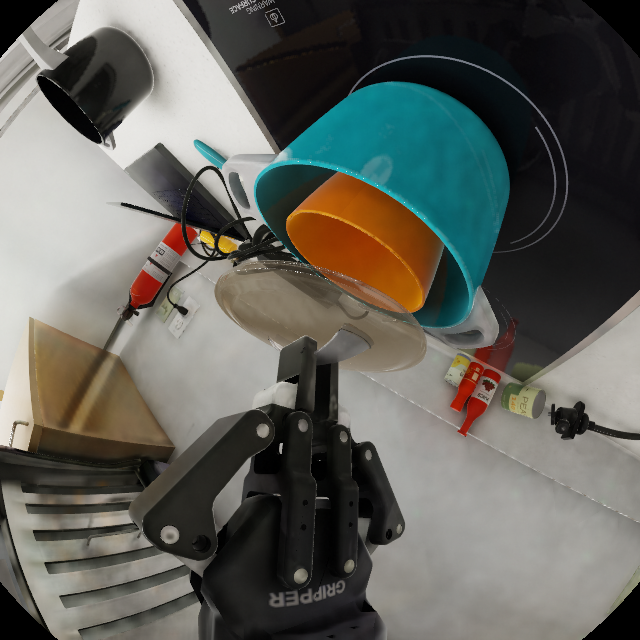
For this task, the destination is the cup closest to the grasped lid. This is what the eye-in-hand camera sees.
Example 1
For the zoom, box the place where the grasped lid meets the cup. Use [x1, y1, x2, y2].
[230, 120, 520, 410]
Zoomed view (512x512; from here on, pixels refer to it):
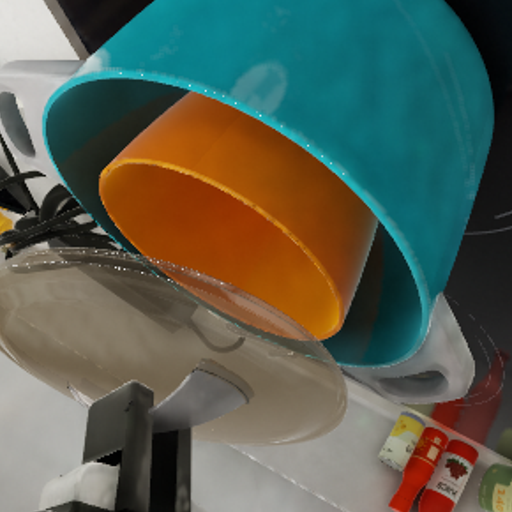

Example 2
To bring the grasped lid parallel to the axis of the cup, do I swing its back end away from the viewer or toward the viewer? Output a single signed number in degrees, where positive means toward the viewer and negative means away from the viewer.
-15

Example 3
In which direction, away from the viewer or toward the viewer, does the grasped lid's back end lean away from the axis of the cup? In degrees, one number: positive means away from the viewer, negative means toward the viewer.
-15

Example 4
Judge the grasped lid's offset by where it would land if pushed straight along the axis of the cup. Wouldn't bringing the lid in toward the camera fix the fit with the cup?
Yes

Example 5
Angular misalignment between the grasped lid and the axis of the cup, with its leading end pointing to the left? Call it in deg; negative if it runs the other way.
14

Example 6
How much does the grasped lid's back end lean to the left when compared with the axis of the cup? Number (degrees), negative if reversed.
-14
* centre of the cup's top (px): (214, 260)
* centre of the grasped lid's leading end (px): (156, 364)
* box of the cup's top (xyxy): [97, 160, 343, 341]
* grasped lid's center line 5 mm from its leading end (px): (151, 379)
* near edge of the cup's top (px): (250, 203)
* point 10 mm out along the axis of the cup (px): (195, 289)
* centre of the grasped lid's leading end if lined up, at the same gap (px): (153, 352)
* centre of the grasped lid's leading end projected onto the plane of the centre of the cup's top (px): (209, 282)
